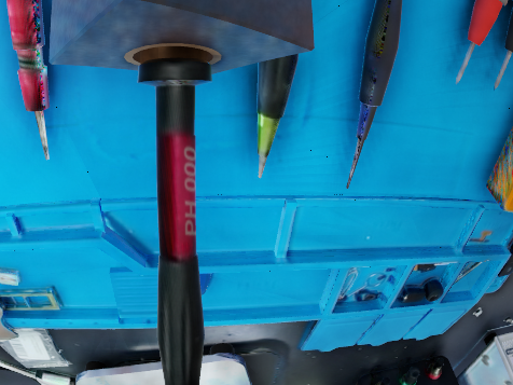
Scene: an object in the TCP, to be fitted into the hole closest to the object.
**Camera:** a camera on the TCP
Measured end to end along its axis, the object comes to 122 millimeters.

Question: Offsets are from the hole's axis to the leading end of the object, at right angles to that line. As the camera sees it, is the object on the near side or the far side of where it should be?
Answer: the near side

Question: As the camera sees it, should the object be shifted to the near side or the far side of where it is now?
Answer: the far side

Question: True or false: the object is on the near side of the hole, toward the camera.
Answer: True

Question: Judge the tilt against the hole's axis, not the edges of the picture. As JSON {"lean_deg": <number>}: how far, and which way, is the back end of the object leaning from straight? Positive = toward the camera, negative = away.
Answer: {"lean_deg": -8.9}
